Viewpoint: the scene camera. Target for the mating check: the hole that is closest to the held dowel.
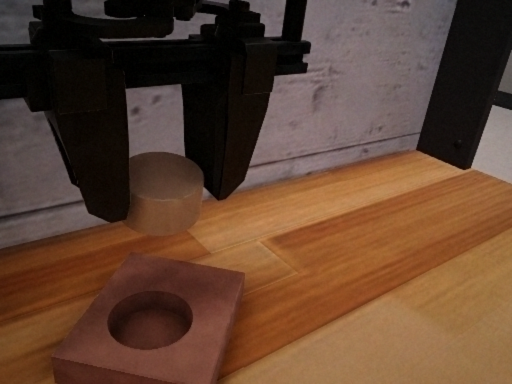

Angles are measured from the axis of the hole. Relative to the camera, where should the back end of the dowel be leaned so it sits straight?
Away from the camera
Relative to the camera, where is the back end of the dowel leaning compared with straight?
Toward the camera
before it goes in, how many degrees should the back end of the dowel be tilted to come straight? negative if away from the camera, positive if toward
-10°
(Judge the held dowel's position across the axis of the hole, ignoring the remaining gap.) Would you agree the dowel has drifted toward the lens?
No
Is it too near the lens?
No
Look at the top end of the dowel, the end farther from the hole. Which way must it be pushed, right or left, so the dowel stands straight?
Left
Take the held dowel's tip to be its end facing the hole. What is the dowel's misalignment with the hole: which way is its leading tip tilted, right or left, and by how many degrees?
Left, 2 degrees
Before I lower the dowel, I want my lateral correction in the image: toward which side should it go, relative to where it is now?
The left.
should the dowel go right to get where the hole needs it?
no
